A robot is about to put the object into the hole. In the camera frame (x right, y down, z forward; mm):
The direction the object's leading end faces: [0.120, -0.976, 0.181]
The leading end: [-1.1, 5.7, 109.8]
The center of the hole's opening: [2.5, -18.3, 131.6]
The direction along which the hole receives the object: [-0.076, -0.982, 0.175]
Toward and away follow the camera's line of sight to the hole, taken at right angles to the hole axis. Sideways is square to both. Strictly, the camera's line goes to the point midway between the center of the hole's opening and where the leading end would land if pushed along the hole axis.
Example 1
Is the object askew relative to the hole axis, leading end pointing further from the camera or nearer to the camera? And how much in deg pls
further, 0.7°
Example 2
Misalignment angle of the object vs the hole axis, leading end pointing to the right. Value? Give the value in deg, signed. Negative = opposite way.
11.2
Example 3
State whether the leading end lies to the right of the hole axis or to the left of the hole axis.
left
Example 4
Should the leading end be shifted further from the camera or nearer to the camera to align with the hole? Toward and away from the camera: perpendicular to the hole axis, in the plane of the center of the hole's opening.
further
